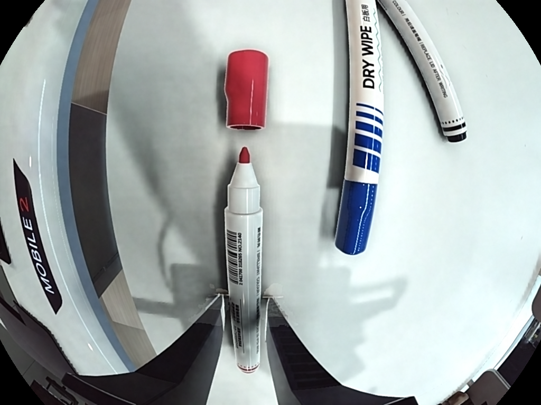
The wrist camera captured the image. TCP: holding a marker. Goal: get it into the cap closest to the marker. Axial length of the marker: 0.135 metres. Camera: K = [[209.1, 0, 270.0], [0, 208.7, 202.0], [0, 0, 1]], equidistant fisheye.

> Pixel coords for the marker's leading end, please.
[244, 146]

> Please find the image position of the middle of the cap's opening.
[245, 127]

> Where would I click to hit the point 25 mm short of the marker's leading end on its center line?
[243, 212]

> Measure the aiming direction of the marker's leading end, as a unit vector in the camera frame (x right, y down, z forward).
[0.04, -0.96, -0.27]

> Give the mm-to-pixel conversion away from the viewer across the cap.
0.3

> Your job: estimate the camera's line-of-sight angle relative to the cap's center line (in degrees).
83

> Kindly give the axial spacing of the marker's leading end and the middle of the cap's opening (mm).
7.7

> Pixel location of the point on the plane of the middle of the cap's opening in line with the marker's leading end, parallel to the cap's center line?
[245, 125]

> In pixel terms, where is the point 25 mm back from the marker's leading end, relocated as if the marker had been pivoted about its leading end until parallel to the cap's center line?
[242, 213]

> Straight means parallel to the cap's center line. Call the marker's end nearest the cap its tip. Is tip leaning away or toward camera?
toward

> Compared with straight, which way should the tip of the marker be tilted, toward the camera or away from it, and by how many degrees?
Away from the camera, 3°

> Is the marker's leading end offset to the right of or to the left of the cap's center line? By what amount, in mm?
0.0 mm

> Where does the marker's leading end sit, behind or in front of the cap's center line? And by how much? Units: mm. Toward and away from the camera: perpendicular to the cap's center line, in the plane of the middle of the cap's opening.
Hard to tell from this view: somewhere between 11.0 mm in front and 2.0 mm behind. I'd look again from closer, or from another side.

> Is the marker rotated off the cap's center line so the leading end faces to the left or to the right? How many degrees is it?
1 deg left
